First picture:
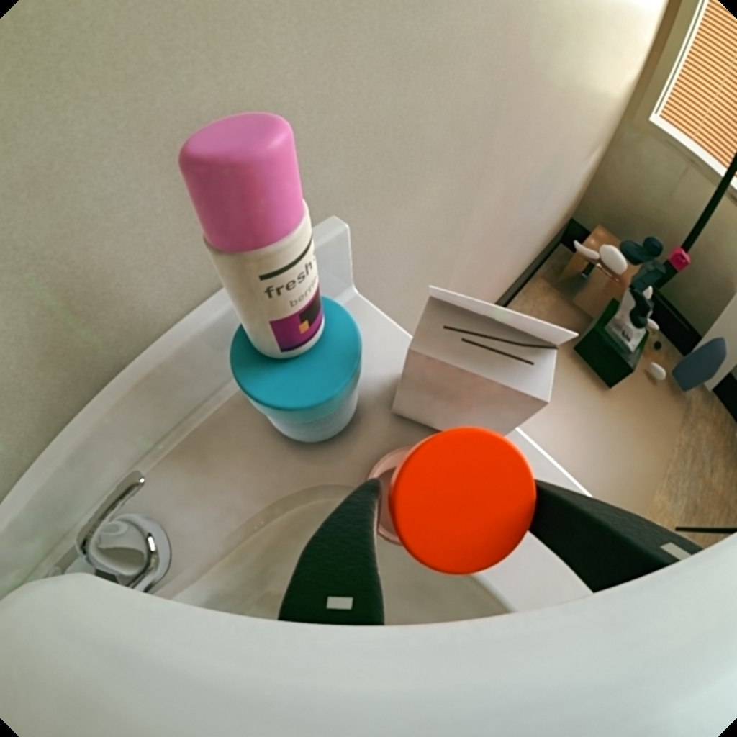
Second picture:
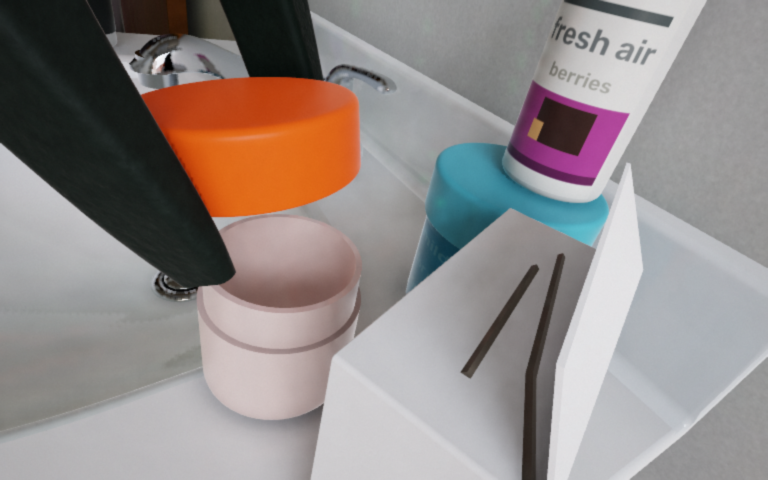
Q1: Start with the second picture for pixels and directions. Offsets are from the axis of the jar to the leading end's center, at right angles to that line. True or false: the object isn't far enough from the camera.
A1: True
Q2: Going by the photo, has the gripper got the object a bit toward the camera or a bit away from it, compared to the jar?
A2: A bit toward the camera, 7.3 mm.
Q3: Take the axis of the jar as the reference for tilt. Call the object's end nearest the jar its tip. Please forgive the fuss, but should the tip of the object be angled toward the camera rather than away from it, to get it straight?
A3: No
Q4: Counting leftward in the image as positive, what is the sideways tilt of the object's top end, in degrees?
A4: 10°
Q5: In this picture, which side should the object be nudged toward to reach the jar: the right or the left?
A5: It should be nudged toward the right.
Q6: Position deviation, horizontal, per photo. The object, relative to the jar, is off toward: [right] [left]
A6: Left
